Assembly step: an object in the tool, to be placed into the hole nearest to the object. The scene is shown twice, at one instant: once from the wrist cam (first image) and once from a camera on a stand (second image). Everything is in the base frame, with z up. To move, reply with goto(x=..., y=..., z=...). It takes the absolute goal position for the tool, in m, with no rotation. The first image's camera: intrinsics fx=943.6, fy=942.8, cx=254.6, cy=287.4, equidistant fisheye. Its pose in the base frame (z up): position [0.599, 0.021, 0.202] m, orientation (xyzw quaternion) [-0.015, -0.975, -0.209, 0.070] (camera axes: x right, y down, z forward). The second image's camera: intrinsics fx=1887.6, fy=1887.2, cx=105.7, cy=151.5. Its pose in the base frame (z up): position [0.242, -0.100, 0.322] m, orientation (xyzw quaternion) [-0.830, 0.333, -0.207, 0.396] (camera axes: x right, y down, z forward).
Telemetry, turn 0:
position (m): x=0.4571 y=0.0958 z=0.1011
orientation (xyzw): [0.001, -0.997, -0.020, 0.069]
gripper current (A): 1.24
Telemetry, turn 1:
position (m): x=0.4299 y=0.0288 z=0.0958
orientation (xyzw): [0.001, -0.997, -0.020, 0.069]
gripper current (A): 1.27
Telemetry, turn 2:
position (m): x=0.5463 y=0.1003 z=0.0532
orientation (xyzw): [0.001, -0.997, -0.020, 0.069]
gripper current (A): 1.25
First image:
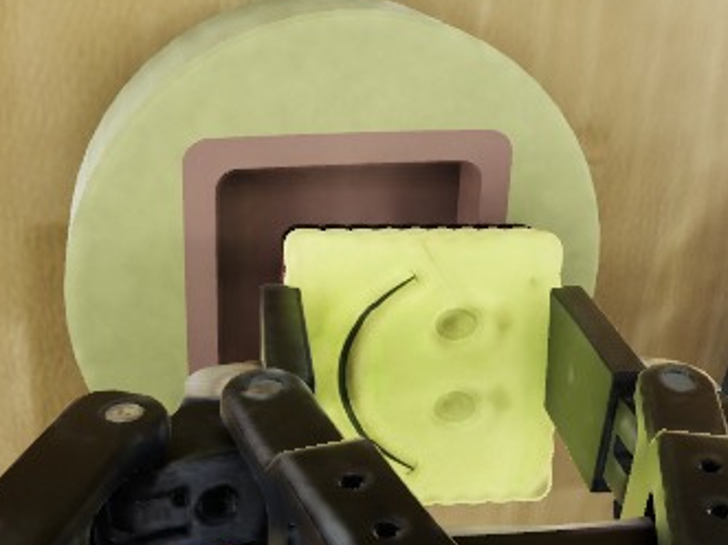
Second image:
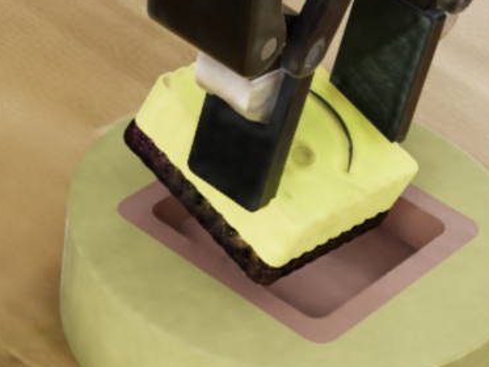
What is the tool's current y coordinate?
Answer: 0.1003 m
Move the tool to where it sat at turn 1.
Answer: goto(x=0.4299, y=0.0288, z=0.0958)
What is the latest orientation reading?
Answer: [0.001, -0.997, -0.020, 0.069]
